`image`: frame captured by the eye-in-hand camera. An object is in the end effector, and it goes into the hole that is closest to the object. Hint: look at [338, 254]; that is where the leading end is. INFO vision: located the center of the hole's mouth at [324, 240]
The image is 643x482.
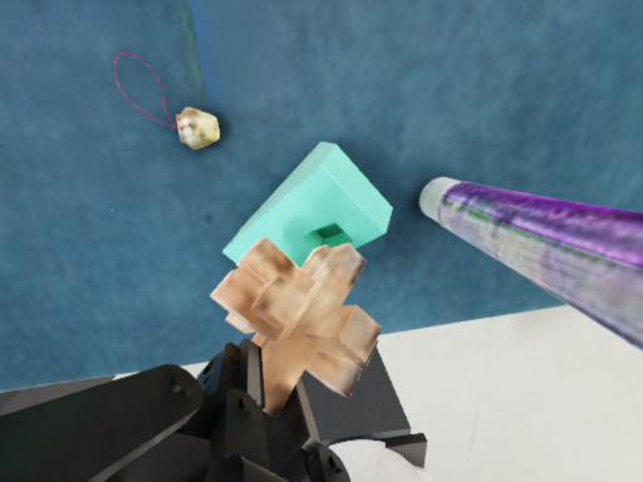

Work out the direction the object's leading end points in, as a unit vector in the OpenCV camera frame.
[0.50, -0.72, 0.48]
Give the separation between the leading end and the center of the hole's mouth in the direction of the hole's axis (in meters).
0.0091 m
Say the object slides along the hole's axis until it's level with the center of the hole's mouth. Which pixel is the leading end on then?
[343, 242]
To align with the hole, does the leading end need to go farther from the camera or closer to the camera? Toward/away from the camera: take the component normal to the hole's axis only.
farther
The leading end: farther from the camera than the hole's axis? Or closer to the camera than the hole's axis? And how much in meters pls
closer, 0.0054 m
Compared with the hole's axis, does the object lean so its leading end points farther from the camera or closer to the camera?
closer
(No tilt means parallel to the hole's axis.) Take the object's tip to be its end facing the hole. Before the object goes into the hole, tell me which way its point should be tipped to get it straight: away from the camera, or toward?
Away
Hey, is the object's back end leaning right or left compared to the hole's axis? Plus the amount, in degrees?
left, 7°
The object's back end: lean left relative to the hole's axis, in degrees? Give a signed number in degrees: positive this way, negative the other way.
7
